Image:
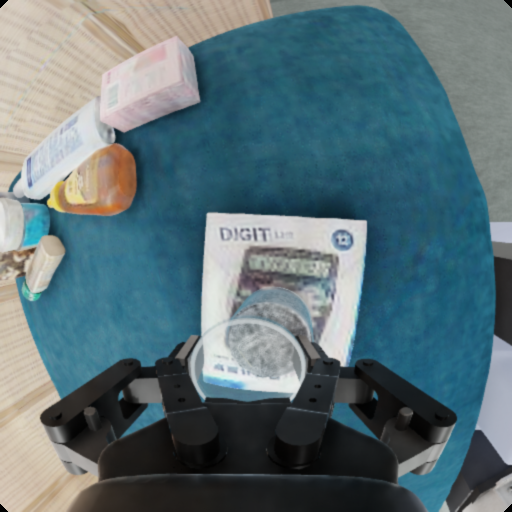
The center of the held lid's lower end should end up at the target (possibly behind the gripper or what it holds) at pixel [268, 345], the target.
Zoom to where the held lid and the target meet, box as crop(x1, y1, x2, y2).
crop(100, 260, 320, 480)
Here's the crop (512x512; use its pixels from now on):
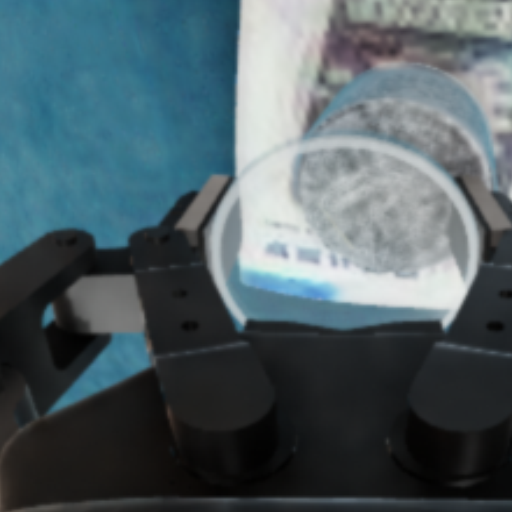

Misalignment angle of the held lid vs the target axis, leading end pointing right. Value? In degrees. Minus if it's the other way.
-9

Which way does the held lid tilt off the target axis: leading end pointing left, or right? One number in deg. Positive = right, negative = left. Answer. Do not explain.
-9

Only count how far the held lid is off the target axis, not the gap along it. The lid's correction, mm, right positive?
6.8 mm

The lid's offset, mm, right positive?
-6.8 mm

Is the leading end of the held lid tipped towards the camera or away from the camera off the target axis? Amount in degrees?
Away, 8 degrees

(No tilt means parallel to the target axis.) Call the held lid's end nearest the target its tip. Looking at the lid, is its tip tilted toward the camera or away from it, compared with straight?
away

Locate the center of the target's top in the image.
(391, 198)

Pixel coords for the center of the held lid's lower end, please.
(344, 250)

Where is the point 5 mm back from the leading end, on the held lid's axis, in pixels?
(344, 260)

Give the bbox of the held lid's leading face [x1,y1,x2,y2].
[216, 128, 473, 350]

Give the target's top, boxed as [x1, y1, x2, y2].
[289, 98, 497, 283]

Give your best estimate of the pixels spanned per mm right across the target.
3.7

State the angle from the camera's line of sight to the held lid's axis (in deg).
27 degrees

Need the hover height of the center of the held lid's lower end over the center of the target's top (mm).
28.8 mm

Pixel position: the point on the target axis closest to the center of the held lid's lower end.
(375, 253)

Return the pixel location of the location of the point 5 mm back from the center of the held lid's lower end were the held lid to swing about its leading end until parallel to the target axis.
(340, 261)

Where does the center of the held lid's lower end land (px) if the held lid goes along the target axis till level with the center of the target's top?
(365, 195)

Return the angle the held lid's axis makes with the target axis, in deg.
12 degrees
